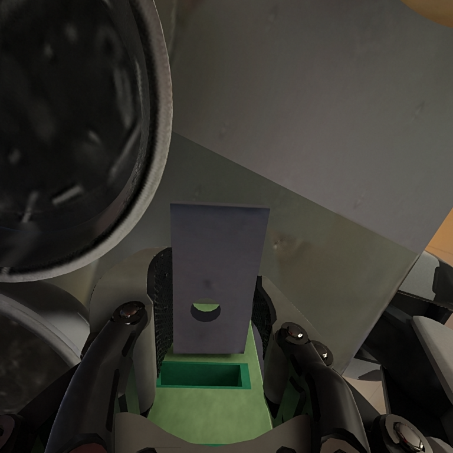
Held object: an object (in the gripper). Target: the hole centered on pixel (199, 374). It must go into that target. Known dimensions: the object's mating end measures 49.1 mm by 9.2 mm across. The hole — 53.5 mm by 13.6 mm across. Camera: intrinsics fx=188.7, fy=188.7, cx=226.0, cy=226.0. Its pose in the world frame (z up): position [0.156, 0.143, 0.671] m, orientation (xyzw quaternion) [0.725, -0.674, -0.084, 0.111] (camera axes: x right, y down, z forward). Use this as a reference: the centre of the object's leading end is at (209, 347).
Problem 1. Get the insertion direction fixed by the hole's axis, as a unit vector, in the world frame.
[-1.00, 0.00, 0.00]
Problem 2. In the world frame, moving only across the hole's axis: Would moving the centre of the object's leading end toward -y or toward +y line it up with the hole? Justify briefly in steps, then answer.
Move to the right ≈ -5.5 mm, along [0.00, -1.00, -0.03]
Move further from the camera ≈ -14.4 mm, along [0.00, 0.03, -1.00]
y: -5.5 × -1.0 + -14.4 × 0.03 = 5.1 mm
=> +y
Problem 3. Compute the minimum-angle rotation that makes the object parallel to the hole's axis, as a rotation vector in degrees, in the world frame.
[0, 4, -1]
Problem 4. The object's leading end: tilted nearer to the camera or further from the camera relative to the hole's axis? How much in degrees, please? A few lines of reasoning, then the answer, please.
If it were straight, the object would be seen about 41° from end-on
It's seen about 38° from end-on
Its tail end leans 41 - 38 = 3° nearer to the camera, so its leading end points further from the camera
=> 3° further
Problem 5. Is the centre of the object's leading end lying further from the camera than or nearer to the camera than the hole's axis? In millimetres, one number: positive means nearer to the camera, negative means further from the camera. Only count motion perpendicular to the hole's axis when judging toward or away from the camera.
-14.4
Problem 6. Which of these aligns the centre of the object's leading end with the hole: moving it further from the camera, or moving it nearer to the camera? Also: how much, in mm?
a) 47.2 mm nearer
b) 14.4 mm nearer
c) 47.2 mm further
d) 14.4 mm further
b
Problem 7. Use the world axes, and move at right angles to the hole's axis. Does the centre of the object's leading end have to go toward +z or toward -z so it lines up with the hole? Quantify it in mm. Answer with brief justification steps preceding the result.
Move to the right ≈ -5.5 mm, along [0.00, -1.00, -0.03]
Move further from the camera ≈ -14.4 mm, along [0.00, 0.03, -1.00]
z: -5.5 × -0.03 + -14.4 × -1.0 = 14.6 mm
=> 14.6 mm +z
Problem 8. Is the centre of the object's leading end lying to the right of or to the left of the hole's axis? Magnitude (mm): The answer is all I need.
5.5 mm right
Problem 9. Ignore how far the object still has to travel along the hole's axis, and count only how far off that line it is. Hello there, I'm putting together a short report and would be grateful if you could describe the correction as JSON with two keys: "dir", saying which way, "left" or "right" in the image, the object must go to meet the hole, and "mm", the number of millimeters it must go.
{"dir": "left", "mm": 5.5}
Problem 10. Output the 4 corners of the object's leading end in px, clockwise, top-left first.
(176, 341), (242, 341), (244, 353), (173, 353)
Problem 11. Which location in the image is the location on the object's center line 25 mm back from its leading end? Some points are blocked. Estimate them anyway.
(210, 319)
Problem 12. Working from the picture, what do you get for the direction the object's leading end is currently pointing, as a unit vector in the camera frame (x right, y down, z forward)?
[-0.06, 0.94, 0.33]
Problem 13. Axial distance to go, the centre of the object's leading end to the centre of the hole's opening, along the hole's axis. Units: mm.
5.7 mm
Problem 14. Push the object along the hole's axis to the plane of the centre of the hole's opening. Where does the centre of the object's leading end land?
(209, 353)
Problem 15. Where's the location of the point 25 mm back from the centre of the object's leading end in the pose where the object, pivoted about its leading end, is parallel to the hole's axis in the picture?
(211, 318)
